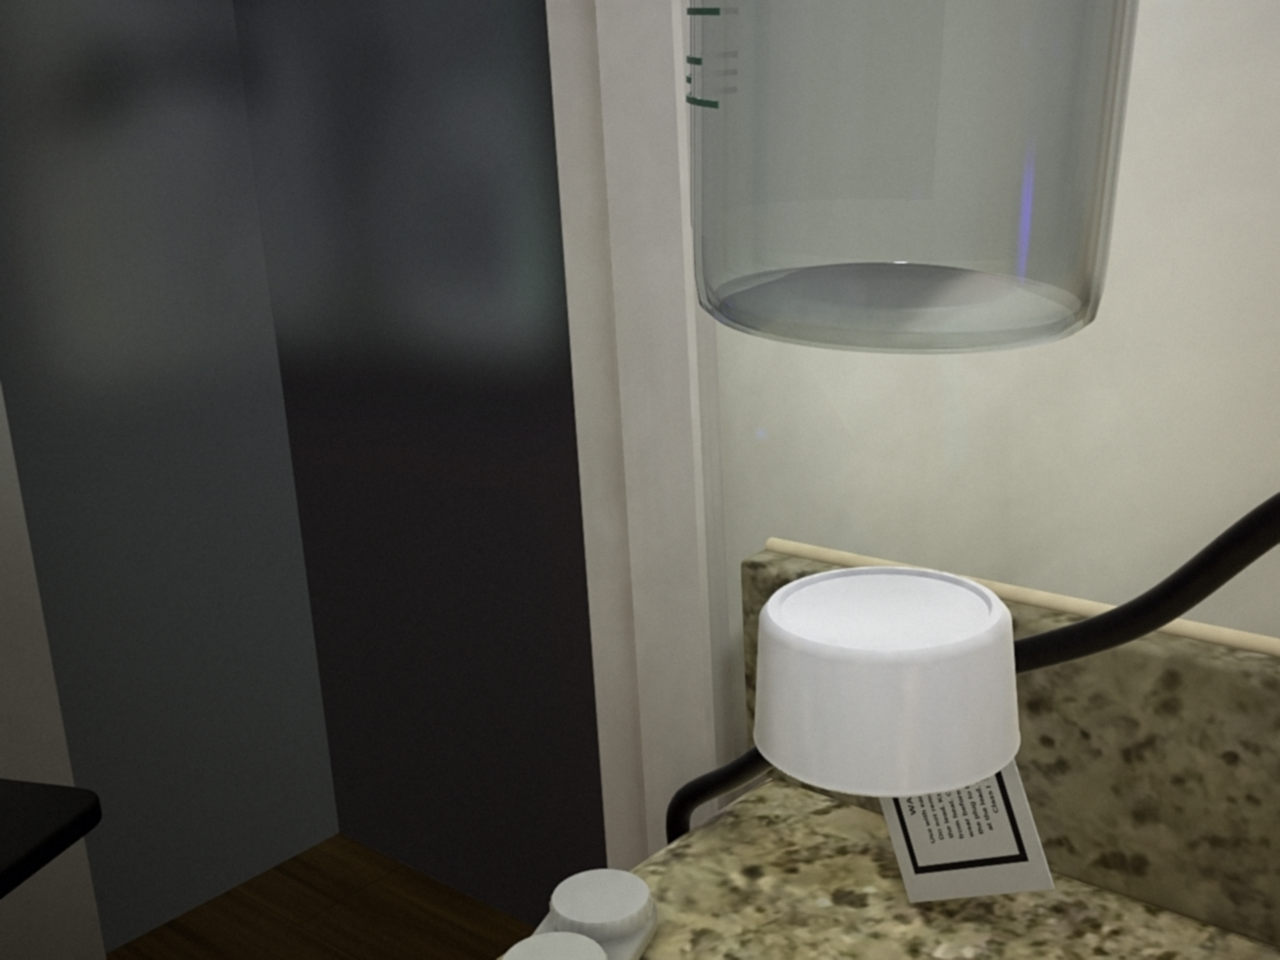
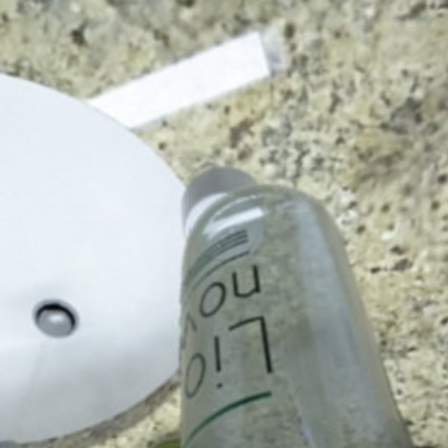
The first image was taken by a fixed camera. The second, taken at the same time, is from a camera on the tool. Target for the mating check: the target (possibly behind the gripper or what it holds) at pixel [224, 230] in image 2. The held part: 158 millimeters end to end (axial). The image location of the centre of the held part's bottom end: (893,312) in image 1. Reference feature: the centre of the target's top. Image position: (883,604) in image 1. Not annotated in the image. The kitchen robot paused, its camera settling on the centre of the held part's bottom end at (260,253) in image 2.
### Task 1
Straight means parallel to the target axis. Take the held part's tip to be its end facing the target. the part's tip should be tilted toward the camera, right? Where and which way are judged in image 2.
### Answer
no
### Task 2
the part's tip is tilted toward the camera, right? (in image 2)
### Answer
yes
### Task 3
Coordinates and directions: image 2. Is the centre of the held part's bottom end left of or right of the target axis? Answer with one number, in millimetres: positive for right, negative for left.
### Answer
12.7
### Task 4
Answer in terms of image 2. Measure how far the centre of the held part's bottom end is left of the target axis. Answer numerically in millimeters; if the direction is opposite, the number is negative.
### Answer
-12.7
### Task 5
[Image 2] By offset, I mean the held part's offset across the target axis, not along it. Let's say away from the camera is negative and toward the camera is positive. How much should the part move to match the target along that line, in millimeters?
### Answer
-9.7 mm
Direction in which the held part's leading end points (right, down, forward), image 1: [0.00, 0.95, 0.32]
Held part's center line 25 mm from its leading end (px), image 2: (267,297)
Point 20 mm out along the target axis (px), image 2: (225,256)
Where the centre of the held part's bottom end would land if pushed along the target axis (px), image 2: (253,204)
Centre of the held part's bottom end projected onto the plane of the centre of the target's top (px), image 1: (895,565)
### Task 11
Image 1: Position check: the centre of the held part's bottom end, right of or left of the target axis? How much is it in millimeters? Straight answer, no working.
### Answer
1.6 mm right
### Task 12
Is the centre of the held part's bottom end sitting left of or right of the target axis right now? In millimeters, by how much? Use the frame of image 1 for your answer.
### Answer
1.6 mm right
